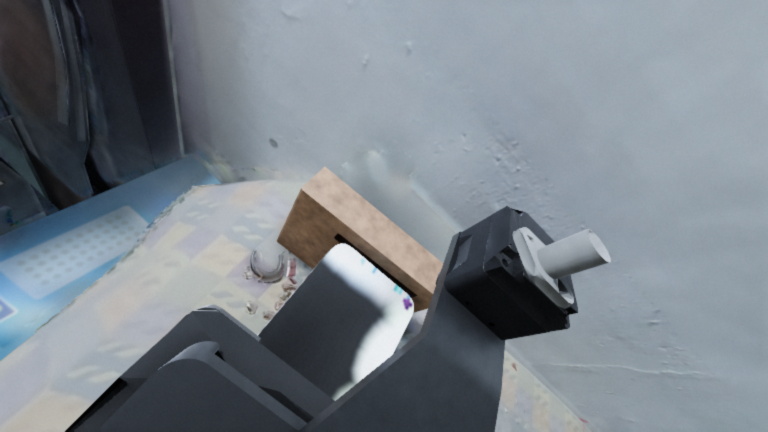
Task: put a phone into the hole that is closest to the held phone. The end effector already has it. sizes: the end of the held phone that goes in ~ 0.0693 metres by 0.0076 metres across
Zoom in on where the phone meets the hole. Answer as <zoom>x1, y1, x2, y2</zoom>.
<zoom>230, 140, 500, 410</zoom>
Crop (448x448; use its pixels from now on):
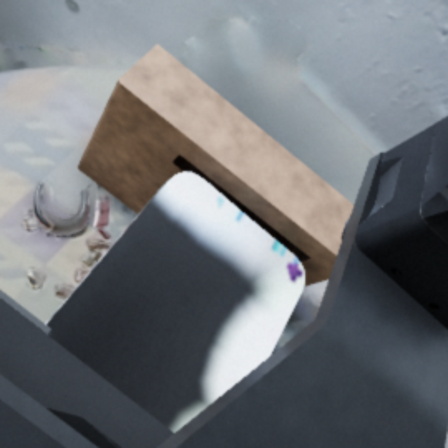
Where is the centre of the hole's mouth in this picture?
(242, 210)
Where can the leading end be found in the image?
(246, 218)
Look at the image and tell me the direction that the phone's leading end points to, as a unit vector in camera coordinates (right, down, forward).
[0.50, -0.66, 0.55]
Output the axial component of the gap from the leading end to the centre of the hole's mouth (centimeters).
0.32 cm
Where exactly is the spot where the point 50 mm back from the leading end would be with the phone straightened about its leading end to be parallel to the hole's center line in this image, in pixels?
(181, 333)
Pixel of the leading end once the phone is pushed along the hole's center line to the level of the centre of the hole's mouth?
(249, 212)
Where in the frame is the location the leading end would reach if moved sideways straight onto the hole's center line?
(238, 216)
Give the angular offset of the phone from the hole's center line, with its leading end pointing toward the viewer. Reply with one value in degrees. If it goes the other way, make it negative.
6
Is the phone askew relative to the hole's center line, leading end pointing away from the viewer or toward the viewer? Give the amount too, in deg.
toward, 6°
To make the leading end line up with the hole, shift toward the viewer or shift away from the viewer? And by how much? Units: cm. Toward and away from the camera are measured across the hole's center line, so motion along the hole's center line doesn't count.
away, 0.16 cm
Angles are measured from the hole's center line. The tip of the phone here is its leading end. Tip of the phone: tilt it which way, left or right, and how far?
4° to the left
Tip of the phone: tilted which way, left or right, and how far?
4° to the right
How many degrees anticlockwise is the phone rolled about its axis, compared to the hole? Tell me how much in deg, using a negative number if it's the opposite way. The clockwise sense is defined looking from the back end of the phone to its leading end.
0
